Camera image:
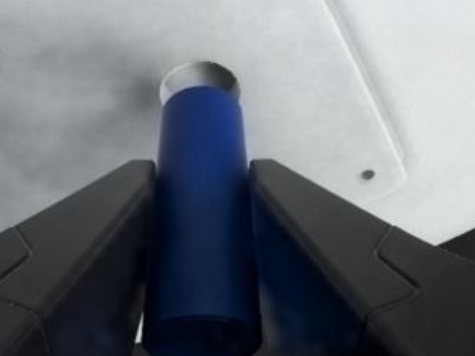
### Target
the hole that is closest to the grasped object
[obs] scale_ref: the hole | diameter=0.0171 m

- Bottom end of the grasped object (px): [201, 117]
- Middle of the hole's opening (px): [199, 94]
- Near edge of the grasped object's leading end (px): [201, 84]
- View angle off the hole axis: 38°
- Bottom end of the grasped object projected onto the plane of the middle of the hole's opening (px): [201, 78]
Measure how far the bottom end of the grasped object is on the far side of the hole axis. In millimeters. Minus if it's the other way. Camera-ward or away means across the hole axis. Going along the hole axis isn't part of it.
-4.3
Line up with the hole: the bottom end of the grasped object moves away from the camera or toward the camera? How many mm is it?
Away, 4.3 mm
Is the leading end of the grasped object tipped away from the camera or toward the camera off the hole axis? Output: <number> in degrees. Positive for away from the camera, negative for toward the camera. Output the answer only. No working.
+1
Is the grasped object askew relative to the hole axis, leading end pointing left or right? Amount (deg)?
0°
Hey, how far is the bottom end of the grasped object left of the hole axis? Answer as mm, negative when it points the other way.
-0.3
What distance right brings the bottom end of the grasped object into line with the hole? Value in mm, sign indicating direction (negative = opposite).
-0.3
